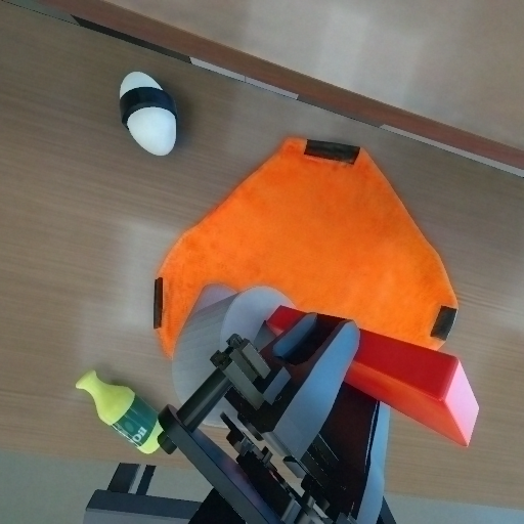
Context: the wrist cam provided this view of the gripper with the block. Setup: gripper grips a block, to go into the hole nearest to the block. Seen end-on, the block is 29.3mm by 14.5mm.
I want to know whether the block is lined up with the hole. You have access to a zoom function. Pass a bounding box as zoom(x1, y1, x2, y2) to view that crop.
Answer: zoom(200, 160, 500, 460)
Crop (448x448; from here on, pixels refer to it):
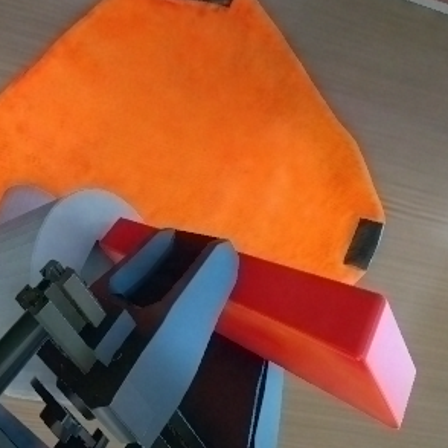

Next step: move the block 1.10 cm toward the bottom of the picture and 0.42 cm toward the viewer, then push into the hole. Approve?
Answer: Not yet. Tilt the block's tail end 24 degrees toward the top of the picture and 16 degrees away from the viewer, pivoting on its leading end. Turn it 4 degrees clockwise, as seen from its tail end. Then make that move, and push it straight in.

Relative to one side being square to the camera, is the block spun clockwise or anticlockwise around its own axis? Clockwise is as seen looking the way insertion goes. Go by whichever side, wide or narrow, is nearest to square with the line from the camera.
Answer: Clockwise

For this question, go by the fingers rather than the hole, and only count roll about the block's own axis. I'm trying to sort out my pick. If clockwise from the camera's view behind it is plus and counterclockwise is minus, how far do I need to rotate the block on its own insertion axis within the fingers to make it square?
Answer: 5°

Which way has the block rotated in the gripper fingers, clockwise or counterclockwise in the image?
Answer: Counterclockwise
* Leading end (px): (127, 252)
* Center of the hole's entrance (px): (113, 283)
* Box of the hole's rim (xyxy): [78, 238, 143, 331]
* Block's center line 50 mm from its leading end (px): (233, 297)
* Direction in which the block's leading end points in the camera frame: [-0.53, -0.02, 0.85]
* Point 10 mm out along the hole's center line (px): (132, 280)
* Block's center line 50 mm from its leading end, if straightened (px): (244, 223)
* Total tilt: 28 degrees
